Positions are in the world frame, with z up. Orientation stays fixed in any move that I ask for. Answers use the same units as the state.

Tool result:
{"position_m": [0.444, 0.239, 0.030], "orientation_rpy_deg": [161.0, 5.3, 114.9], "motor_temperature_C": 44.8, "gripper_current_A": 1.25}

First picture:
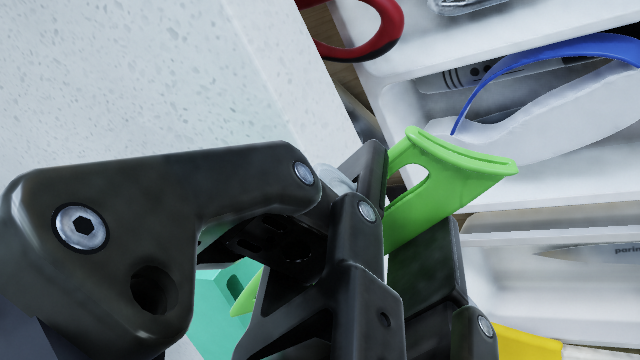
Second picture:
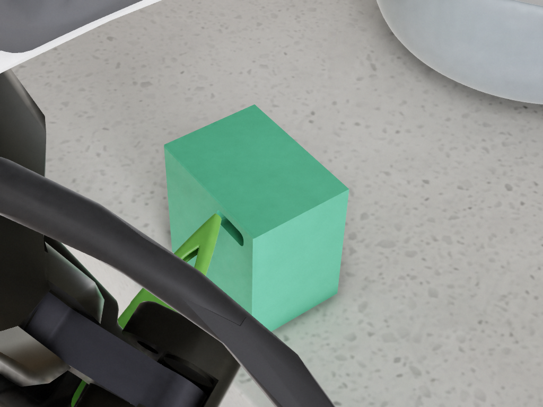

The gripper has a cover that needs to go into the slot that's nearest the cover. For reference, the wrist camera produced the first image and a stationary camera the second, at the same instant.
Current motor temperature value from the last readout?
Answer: 44.8 C

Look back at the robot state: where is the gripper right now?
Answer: [0.444, 0.239, 0.030]
